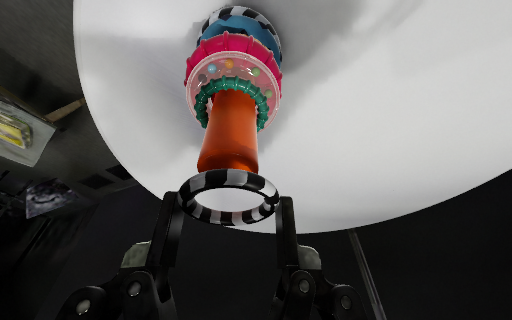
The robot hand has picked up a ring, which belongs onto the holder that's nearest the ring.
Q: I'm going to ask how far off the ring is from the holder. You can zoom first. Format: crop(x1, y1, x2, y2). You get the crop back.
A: crop(140, 120, 310, 290)
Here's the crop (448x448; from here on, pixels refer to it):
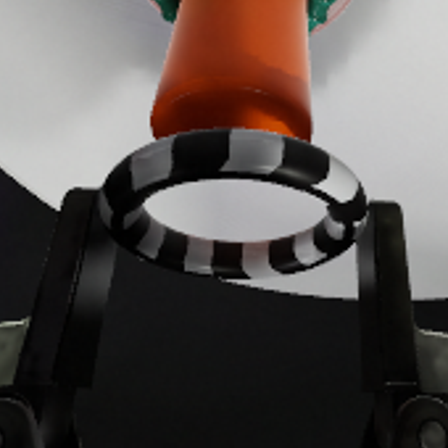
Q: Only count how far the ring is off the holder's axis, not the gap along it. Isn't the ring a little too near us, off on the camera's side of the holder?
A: No
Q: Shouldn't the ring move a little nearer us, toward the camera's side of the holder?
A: Yes
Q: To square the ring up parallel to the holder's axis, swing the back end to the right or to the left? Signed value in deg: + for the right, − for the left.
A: 0
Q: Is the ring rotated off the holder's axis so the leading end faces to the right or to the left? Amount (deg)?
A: 0°
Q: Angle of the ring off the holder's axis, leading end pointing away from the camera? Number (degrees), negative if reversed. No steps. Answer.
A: 0
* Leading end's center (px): (239, 196)
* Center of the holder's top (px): (231, 140)
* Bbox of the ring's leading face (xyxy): [114, 122, 359, 247]
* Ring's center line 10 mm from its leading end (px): (236, 235)
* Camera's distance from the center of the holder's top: 12.5 cm
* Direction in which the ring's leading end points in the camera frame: [-0.02, -0.76, 0.64]
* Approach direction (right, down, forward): [-0.02, -0.76, 0.65]
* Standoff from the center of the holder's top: 0.013 m
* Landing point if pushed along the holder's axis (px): (243, 151)
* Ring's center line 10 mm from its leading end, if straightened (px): (236, 235)
